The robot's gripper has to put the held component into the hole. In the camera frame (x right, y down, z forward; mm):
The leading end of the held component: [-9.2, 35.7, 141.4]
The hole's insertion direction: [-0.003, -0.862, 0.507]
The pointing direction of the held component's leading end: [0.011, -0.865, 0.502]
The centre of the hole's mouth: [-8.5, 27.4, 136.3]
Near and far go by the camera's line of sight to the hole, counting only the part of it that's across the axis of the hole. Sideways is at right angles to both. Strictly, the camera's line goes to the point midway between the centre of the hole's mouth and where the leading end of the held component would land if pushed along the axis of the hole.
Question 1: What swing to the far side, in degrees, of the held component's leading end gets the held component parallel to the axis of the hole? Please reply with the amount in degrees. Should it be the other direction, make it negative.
0

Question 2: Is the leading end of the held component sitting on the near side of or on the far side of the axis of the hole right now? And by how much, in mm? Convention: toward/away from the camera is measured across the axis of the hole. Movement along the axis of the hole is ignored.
8.7 mm to the far side

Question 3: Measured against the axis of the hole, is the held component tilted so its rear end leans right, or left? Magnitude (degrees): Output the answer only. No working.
1° left
